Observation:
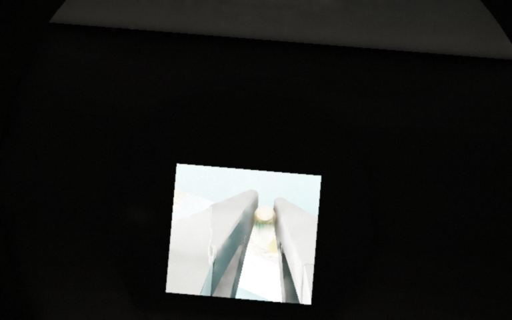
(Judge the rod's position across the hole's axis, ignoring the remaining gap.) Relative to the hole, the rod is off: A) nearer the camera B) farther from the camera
B
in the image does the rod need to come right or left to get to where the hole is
right
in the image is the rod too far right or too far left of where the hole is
too far left
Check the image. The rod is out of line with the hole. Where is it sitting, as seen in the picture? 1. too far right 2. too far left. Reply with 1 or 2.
2
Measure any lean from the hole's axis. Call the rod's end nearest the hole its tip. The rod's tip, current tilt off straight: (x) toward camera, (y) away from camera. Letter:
y
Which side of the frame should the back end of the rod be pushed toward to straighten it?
Left
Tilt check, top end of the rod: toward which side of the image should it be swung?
Left
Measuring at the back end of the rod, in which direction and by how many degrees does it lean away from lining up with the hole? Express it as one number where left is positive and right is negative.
-10°
